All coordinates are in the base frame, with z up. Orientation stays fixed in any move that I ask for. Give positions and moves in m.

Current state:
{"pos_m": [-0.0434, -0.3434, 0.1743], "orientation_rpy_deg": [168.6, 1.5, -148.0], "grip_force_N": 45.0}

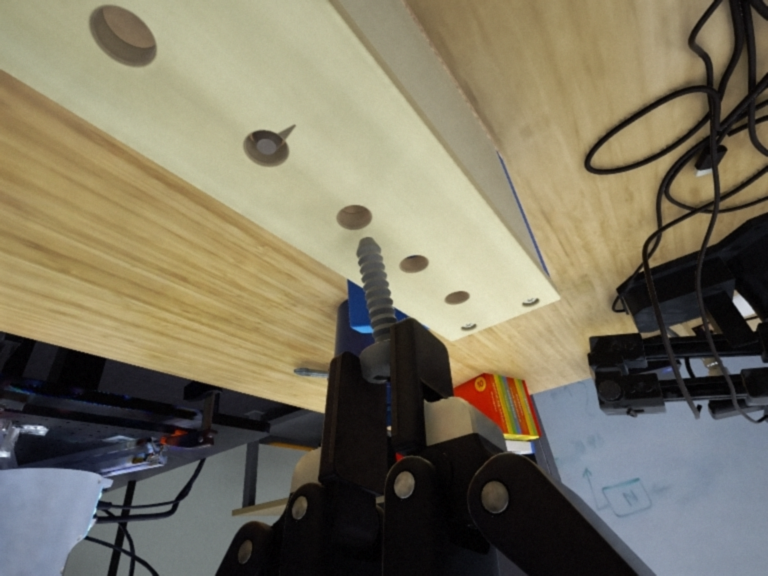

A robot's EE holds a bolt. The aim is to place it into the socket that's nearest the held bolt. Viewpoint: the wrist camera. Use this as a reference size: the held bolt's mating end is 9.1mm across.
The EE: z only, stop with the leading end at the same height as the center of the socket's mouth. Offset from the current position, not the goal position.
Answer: [0.0000, 0.0000, -0.0094]
